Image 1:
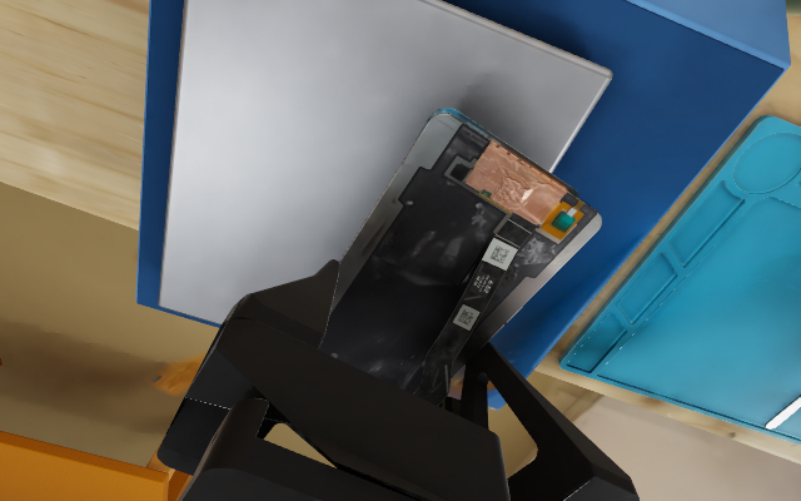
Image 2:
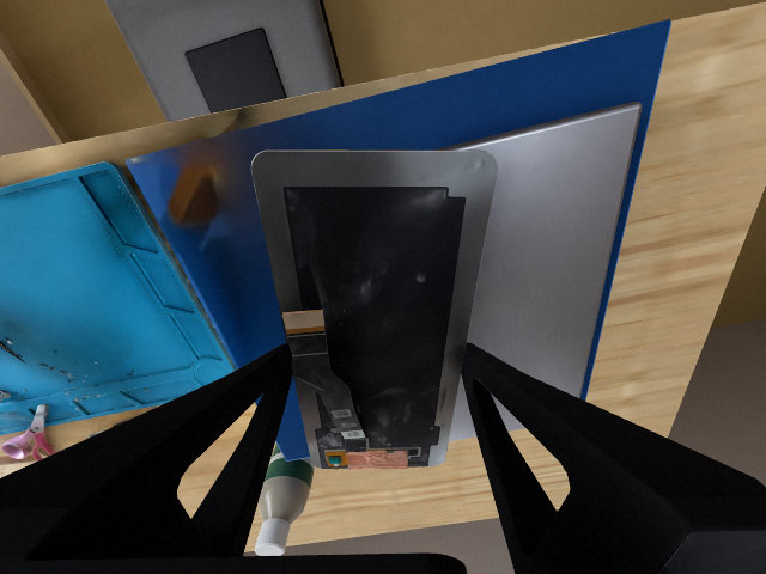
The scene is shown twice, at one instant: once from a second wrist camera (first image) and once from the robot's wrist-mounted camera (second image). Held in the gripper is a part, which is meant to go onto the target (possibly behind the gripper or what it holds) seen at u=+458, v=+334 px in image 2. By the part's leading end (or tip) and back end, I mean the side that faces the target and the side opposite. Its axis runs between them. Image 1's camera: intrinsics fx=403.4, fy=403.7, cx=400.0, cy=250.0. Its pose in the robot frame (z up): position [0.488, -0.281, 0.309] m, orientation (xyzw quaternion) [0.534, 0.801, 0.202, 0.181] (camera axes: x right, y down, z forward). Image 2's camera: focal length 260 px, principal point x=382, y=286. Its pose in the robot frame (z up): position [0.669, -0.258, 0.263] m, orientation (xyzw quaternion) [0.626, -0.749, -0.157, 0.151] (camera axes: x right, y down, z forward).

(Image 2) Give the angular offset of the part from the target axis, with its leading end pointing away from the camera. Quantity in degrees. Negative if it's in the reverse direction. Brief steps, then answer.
If it were straight, the part would be seen about 40° from end-on
It's seen about 42° from end-on
Its back end leans 42 - 40 = 2° away from the camera, so its leading end points toward the camera
So: -2
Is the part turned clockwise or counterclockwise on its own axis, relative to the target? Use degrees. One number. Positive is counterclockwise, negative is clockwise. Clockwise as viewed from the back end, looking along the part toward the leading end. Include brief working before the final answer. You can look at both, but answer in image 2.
Across its leading end, its midline runs from x=291, y=357 to x=463, y=355
Matched to the target, that would run from x=295, y=369 to x=463, y=344
So it's rolled about 10° clockwise
So: -10
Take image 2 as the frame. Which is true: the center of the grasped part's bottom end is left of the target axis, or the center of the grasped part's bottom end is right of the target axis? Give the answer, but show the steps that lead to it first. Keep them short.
Leading end at x=377, y=356, target at x=458, y=334
Gap along the axis ≈ 28.4 mm
Pushed straight on, it lands at x=377, y=321
Its miss has a component of 74.6 px left
Scale that way ≈ 1.85 px/mm
Offset = 74.6 / 1.85 = 40.3 mm
So: Left
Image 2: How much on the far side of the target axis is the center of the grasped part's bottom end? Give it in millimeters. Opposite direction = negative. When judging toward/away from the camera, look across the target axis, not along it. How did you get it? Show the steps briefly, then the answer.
Image 2: leading end at x=377, y=356, target at x=458, y=334
Image 1: leading end at x=407, y=311, target at x=339, y=215
Let g be the gap along the axis, d the offset away from image 2's camera, and s the offset to the right in image 2
s ≈ -40.3 mm
In image 2 it looks -4.7 mm out along the axis: 0.63 g + 0.76 d + 0.16 s = -4.7
In image 1 it looks 25.4 mm out along the axis: 0.49 g - 0.86 d + 0.16 s = 25.4
Solving: g = 28.1 mm, d = -21.0 mm
So: -21.0
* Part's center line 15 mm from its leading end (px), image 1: x=406, y=335
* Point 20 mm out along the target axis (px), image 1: x=329, y=236
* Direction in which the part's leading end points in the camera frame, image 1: [0.05, -0.50, 0.86]
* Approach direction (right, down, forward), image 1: [0.07, -0.52, 0.85]
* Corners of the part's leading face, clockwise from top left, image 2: x=249, y=149, x=499, y=150, x=443, y=463, x=313, y=465
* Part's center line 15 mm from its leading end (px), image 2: x=377, y=383
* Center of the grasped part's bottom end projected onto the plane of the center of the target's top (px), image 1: x=411, y=274
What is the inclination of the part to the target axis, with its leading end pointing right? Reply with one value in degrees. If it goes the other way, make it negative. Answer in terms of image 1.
-1
